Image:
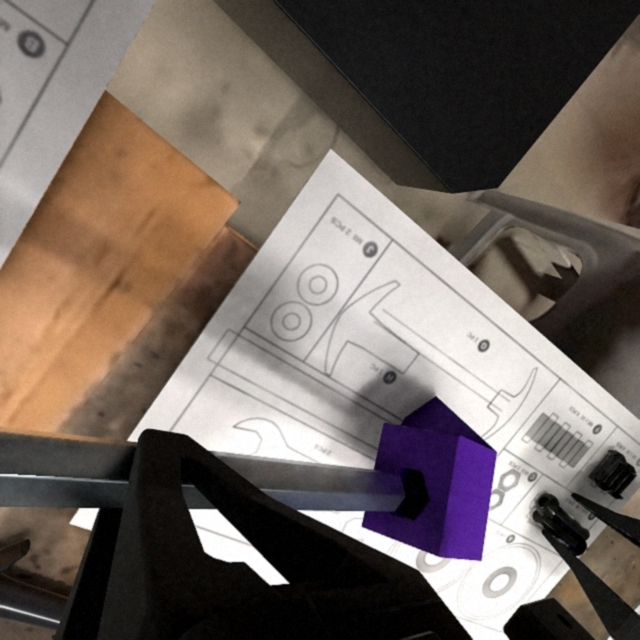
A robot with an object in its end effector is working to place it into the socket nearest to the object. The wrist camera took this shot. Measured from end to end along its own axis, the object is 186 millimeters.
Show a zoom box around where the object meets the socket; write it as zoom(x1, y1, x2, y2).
zoom(270, 410, 440, 580)
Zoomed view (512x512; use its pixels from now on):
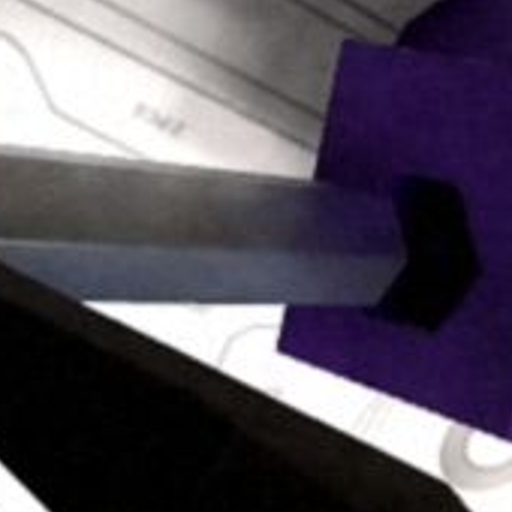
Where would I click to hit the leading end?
[358, 243]
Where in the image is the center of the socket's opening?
[409, 250]
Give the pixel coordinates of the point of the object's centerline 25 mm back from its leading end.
[256, 236]
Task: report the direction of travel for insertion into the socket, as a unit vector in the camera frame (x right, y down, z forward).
[0.67, 0.38, 0.64]
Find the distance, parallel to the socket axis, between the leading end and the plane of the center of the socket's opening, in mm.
3.5 mm
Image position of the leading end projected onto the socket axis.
[396, 246]
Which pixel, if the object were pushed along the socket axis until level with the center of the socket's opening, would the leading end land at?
[371, 246]
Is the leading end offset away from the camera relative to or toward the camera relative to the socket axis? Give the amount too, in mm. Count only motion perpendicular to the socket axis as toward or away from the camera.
6.8 mm away
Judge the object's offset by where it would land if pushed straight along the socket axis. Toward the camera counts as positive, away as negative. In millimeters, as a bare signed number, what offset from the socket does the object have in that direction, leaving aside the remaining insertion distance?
-6.8
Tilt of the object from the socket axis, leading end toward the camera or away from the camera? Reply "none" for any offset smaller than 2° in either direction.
none
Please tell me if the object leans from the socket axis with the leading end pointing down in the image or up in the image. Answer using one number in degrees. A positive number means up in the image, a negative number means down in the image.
5
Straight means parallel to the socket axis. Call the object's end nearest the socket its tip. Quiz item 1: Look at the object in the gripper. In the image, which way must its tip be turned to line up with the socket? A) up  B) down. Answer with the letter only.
B
